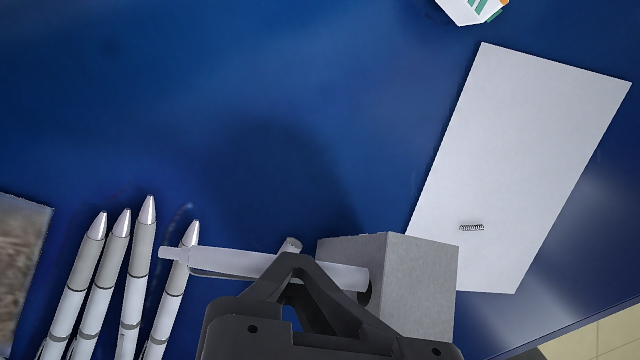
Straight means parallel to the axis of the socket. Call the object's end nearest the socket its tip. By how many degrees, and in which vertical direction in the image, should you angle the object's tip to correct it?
2° down

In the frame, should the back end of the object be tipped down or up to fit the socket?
up

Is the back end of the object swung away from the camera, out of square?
Yes

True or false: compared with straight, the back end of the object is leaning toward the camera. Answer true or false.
false

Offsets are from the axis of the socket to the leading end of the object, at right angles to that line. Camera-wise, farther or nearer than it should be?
Nearer

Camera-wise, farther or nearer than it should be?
Nearer

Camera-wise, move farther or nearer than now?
Farther

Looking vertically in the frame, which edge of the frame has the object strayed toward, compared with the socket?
The top edge

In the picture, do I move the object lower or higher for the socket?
Move it lower in the picture.

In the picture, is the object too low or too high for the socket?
It's too high in the picture.
